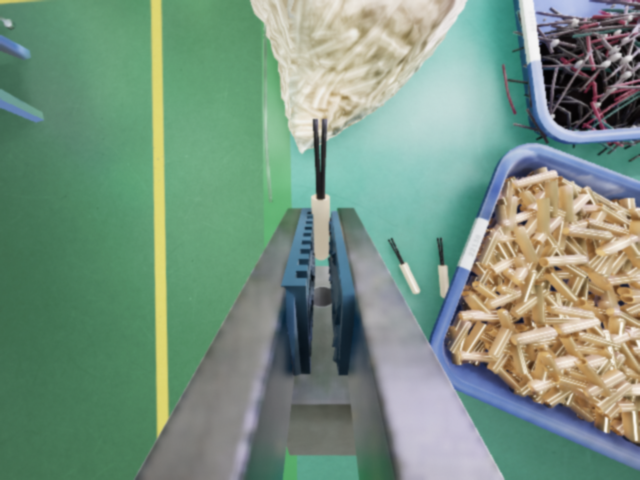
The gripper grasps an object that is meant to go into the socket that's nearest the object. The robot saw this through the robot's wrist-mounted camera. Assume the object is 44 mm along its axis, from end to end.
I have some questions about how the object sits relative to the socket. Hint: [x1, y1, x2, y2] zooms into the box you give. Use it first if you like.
[200, 200, 380, 380]
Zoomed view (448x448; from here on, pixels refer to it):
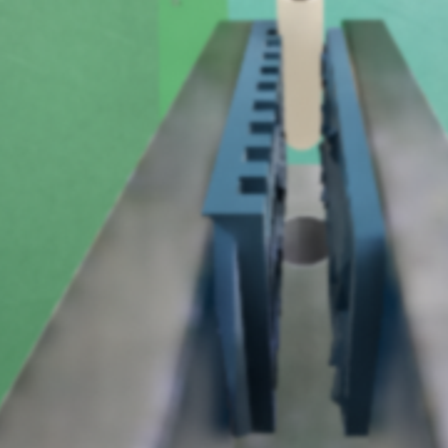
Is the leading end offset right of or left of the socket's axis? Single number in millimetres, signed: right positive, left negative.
0.1
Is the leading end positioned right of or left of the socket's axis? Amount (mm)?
Right, 0.1 mm
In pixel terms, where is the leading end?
[301, 142]
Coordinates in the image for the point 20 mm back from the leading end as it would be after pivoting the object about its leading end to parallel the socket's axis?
[297, 14]
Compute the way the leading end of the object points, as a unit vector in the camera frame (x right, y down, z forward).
[0.01, 0.85, 0.53]
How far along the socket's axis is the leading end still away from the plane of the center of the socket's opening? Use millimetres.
23.2 mm
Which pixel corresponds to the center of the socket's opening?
[304, 239]
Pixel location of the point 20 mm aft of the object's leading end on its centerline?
[300, 15]
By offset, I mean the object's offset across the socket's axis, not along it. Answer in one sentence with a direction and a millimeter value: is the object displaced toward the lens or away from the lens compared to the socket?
It is displaced 2.9 mm toward the lens.
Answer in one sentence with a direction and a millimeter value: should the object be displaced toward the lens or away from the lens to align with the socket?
It should be displaced 2.9 mm away from the lens.
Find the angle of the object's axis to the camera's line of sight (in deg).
53°
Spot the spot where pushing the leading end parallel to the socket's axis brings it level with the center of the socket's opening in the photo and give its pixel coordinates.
[305, 252]
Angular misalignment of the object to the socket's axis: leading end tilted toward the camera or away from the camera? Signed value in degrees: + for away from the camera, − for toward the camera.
1
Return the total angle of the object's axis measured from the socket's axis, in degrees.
2°
